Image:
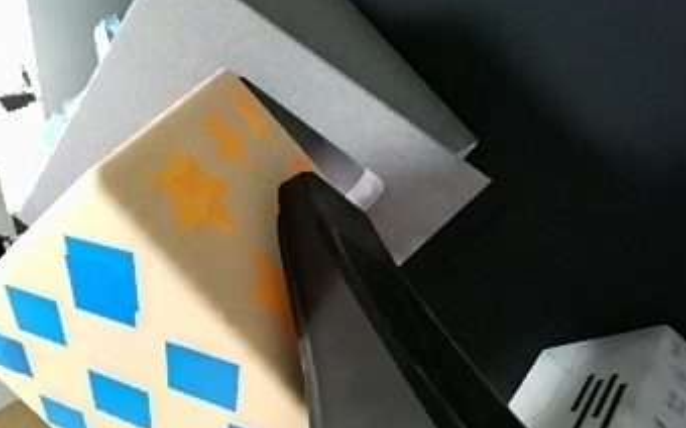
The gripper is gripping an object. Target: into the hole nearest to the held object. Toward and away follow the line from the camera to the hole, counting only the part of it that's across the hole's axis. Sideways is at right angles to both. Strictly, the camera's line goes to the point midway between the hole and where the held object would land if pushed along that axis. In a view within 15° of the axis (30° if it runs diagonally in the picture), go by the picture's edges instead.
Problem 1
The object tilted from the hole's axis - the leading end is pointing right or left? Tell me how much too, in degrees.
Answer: Right, 1.5 degrees

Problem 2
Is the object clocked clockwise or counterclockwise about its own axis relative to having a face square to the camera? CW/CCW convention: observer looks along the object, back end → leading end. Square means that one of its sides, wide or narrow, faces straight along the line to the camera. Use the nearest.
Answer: Clockwise

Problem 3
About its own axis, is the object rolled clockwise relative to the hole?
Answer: Yes

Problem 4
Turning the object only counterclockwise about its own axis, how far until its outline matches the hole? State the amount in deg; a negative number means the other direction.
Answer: 12.9

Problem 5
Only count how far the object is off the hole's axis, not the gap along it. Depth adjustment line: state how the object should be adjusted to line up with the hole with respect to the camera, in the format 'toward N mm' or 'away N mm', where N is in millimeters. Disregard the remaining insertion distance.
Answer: away 1 mm

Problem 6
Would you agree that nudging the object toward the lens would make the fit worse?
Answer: Yes

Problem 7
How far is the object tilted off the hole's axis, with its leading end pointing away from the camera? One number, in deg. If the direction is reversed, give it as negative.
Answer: -16.3
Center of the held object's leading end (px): [225, 211]
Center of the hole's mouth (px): [247, 199]
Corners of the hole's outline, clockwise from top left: [228, 65], [391, 184], [263, 316], [128, 211]
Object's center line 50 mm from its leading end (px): [141, 364]
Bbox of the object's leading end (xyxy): [101, 63, 384, 314]
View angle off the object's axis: 35.7 degrees
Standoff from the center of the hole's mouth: 2.4 cm
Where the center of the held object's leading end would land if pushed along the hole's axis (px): [236, 190]
